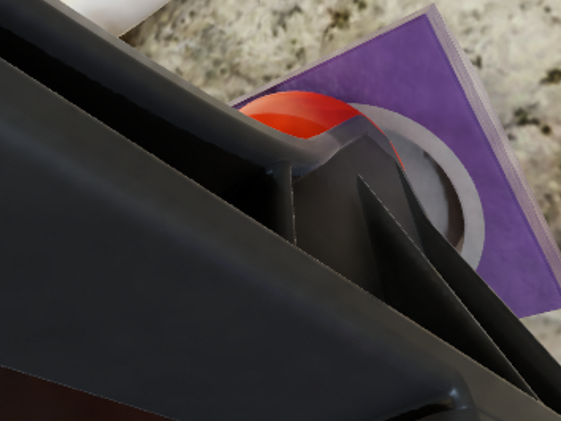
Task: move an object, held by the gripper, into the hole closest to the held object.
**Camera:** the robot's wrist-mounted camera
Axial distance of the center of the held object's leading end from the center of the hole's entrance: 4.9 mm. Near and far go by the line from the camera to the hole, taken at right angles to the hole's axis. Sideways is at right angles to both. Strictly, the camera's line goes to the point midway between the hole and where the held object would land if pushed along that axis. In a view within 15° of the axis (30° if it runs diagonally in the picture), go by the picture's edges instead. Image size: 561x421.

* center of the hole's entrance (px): (356, 220)
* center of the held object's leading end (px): (304, 193)
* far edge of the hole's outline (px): (312, 290)
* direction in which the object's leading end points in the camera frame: [0.26, -0.23, 0.94]
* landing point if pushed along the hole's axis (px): (309, 185)

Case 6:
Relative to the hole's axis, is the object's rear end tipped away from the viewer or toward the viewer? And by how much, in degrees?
toward, 4°

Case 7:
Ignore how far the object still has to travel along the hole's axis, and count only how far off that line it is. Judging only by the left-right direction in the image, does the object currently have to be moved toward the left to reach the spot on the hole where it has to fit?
No

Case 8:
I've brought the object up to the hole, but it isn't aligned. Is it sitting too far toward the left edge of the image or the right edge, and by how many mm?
The left edge, 16.1 mm

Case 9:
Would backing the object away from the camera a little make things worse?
No
